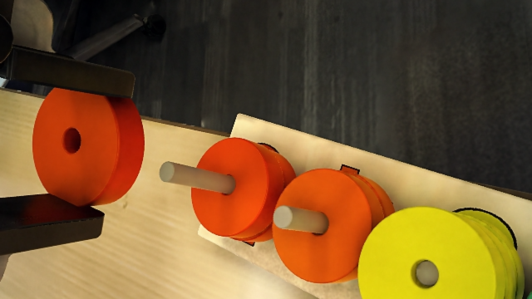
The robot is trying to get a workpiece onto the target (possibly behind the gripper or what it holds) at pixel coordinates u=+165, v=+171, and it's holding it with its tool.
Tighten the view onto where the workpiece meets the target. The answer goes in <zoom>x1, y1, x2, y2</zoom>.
<zoom>0, 10, 200, 210</zoom>
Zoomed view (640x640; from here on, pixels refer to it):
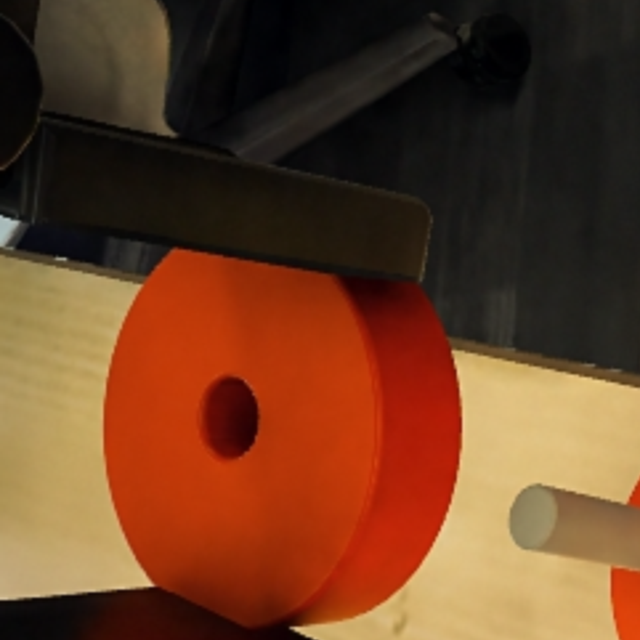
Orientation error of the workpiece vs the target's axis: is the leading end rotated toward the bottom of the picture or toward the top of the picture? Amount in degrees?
up, 9°
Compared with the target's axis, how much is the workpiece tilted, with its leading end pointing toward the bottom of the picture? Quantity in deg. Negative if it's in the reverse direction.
-9
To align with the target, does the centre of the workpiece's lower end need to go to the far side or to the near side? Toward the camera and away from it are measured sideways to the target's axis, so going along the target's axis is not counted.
near side
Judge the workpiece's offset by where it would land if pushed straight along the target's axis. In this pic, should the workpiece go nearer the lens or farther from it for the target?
Nearer
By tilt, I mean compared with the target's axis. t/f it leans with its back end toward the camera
true
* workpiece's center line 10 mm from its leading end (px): x=233, y=425
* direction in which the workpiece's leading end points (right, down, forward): [0.51, 0.01, 0.86]
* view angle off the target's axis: 47°
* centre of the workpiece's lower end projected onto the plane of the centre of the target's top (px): x=481, y=465
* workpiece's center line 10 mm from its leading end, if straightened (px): x=228, y=406
